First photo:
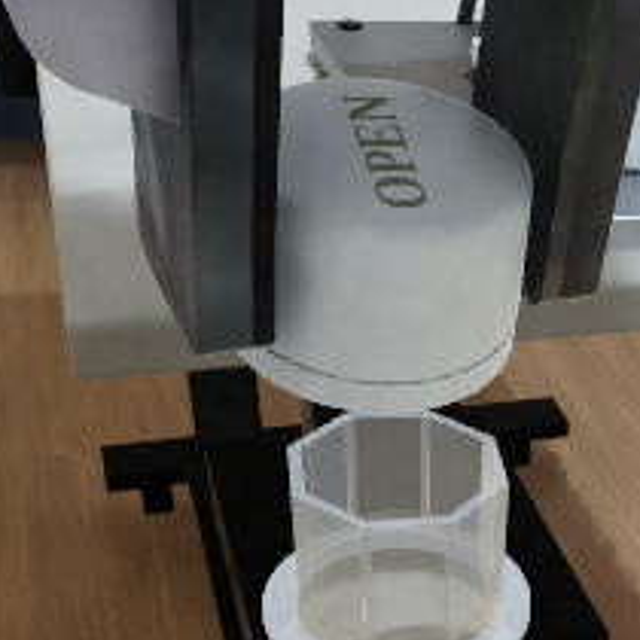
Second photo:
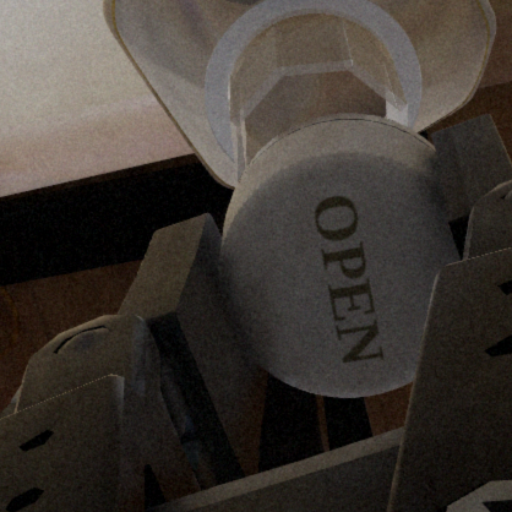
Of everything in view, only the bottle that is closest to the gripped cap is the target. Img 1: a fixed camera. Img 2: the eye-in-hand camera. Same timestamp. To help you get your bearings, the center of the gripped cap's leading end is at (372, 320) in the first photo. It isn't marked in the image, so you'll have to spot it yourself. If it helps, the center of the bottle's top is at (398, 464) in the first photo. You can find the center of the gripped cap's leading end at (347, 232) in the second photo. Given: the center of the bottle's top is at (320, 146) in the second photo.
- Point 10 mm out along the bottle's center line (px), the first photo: (397, 388)
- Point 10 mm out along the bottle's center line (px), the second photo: (325, 178)
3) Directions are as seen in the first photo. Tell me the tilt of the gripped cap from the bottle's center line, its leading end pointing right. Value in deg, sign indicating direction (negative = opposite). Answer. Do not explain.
-5
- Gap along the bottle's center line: 15.5 mm
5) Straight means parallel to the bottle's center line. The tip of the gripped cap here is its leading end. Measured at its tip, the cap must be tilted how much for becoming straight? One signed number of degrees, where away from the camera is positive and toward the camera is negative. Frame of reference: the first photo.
-11°
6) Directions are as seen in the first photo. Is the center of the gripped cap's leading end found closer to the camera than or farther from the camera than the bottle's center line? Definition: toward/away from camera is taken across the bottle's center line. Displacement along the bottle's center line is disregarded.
Farther
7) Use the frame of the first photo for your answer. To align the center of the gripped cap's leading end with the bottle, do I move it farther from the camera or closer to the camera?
Closer
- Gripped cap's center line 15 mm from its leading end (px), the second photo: (347, 267)
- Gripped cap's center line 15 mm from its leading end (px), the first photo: (381, 201)
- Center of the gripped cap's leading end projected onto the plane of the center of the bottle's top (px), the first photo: (374, 441)
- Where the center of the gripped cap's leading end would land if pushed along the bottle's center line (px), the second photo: (338, 180)
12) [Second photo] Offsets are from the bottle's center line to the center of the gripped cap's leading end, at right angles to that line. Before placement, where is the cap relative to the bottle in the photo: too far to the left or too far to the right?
It's too far to the right.
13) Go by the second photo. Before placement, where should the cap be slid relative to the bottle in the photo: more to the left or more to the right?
It should be slid more to the left.
